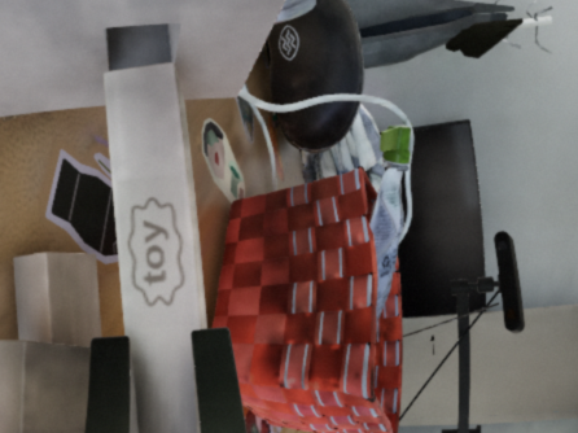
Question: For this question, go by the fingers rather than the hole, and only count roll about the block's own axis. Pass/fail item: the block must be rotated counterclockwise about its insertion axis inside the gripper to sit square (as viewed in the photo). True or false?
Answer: False
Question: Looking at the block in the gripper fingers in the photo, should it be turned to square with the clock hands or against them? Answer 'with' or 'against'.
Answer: with
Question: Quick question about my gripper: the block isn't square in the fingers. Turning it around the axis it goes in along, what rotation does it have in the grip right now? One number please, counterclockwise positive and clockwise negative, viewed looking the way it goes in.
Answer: 6°
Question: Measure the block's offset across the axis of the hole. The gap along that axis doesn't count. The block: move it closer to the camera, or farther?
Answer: Closer
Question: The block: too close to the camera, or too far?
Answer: Too far
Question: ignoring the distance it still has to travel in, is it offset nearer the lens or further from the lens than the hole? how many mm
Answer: further from the lens, 3.1 mm
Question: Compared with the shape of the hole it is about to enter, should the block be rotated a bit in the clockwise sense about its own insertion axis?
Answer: Yes
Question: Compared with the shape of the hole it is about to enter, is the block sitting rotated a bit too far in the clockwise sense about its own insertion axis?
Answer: No
